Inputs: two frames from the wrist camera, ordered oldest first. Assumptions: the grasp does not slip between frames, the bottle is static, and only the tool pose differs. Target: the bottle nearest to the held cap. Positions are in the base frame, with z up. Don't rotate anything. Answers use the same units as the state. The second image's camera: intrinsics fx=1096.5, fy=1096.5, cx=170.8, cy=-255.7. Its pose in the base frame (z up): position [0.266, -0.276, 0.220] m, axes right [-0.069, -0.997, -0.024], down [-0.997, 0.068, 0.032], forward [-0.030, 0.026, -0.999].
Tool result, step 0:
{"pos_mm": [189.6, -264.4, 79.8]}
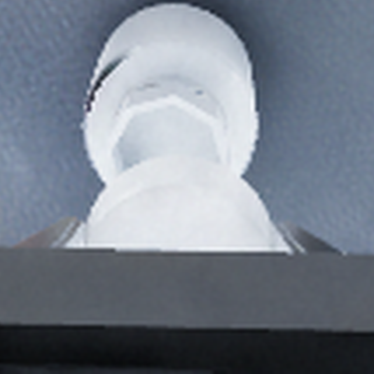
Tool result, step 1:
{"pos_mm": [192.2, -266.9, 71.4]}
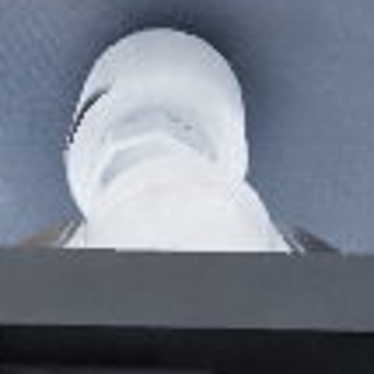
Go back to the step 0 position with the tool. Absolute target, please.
[189.6, -264.4, 79.8]
